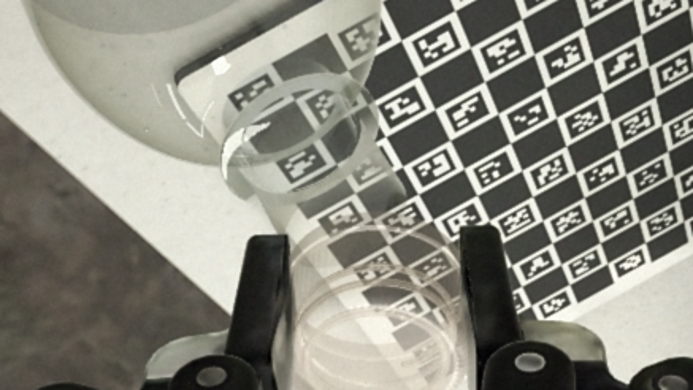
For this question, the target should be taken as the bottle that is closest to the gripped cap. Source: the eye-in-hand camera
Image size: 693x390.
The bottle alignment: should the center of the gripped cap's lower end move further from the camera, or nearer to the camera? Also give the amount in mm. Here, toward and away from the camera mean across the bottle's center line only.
3.2 mm nearer
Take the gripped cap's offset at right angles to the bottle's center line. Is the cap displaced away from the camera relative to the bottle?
Yes
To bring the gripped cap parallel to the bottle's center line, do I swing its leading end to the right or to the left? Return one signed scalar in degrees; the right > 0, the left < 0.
-19.8
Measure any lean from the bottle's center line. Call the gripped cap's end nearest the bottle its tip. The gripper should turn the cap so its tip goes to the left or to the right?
So the tip goes to the left.
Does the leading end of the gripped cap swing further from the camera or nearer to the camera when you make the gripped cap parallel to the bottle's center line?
nearer
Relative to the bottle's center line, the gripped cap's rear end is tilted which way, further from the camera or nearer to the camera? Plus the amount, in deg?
17.3° nearer
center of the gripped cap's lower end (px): (375, 280)
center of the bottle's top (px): (305, 150)
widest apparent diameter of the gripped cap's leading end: 182 px
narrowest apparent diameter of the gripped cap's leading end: 132 px
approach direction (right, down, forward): [-0.44, -0.68, 0.58]
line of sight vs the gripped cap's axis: 43.4°
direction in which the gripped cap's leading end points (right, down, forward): [-0.04, -0.63, 0.77]
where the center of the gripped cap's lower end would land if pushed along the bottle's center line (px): (306, 162)
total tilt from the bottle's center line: 26.1°
